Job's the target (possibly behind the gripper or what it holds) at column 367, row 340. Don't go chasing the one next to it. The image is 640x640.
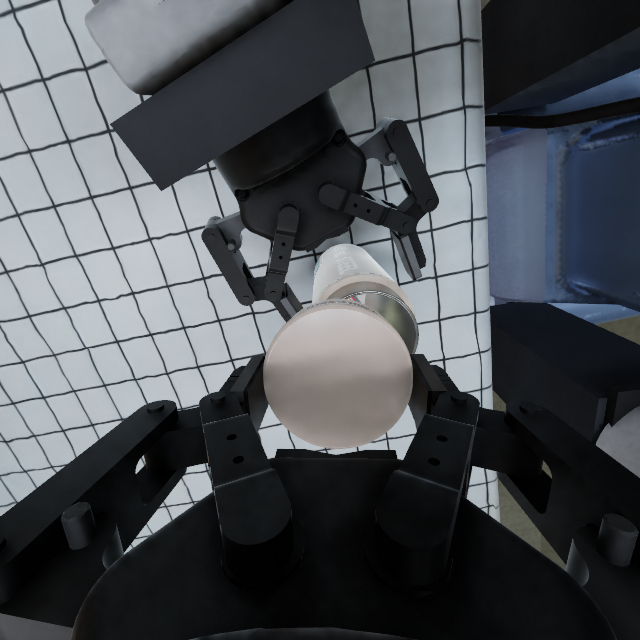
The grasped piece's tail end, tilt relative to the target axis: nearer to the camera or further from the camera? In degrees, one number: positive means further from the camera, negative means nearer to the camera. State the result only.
-12

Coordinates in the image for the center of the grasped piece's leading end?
x=337, y=362

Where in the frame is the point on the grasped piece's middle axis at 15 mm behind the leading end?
x=337, y=371

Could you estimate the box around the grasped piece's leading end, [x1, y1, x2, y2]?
[274, 299, 401, 422]

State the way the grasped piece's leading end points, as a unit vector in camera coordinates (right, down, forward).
[0.06, -0.14, 0.99]

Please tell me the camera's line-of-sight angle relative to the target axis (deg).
25 degrees

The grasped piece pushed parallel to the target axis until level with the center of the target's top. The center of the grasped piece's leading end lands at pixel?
x=336, y=348

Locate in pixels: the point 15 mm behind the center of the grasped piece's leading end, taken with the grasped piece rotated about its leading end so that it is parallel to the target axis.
x=339, y=377

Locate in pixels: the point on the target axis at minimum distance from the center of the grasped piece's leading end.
x=372, y=353
